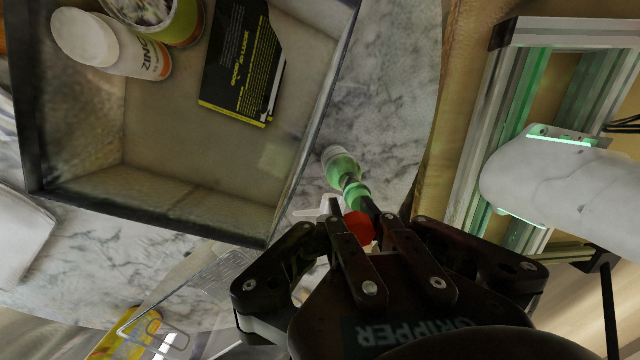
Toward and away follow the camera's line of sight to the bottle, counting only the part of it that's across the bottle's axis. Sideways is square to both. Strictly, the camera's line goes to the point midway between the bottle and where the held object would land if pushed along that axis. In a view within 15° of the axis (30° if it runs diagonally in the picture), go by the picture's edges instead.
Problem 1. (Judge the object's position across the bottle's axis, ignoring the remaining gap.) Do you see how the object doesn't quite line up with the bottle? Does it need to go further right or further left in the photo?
It needs to go further right.

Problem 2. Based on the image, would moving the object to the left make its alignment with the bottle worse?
Yes

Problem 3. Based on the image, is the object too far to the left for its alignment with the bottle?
Yes

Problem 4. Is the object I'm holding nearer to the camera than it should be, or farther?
It's nearer than it should be.
